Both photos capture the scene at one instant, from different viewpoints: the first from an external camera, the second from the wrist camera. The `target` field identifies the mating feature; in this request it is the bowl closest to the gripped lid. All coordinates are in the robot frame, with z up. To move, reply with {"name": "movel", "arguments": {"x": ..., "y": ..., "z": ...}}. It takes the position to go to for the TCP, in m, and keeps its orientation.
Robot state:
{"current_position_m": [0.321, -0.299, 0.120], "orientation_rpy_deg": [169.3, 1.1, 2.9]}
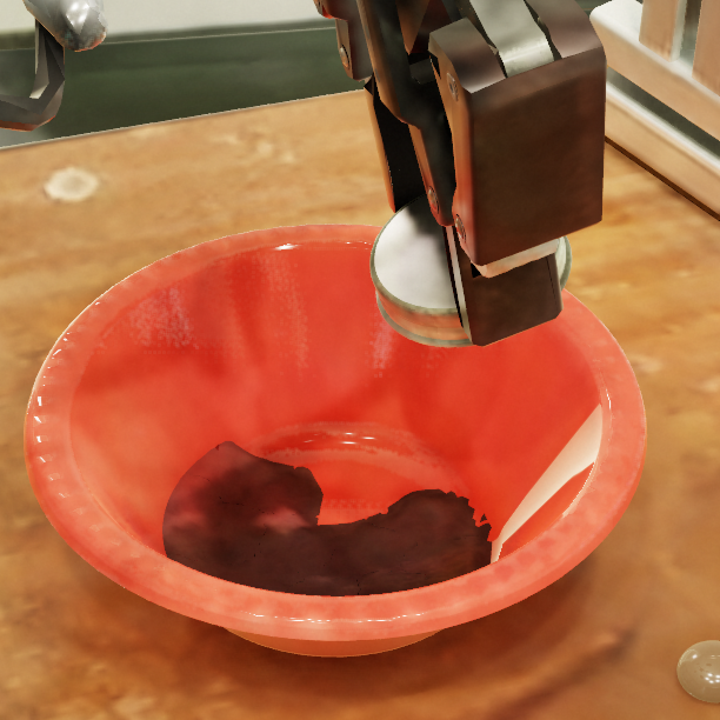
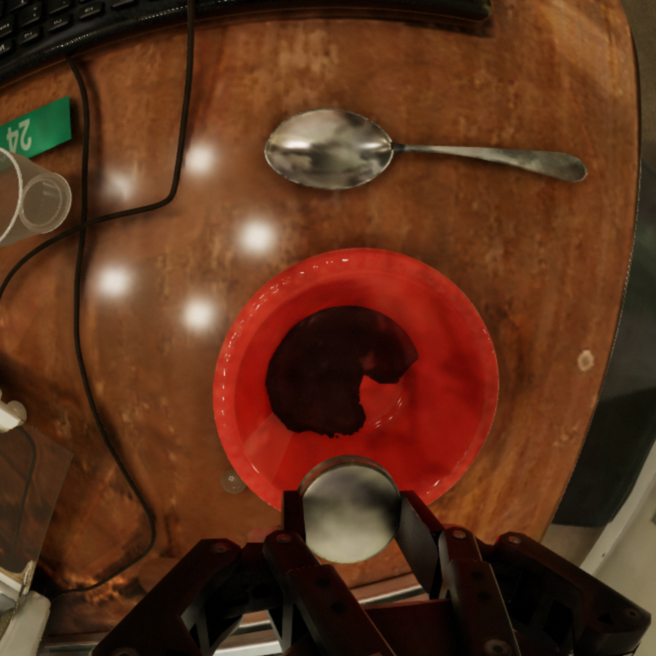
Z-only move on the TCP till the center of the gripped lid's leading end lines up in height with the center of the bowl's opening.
{"name": "movel", "arguments": {"x": 0.321, "y": -0.299, "z": 0.079}}

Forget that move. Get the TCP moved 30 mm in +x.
{"name": "movel", "arguments": {"x": 0.351, "y": -0.299, "z": 0.120}}
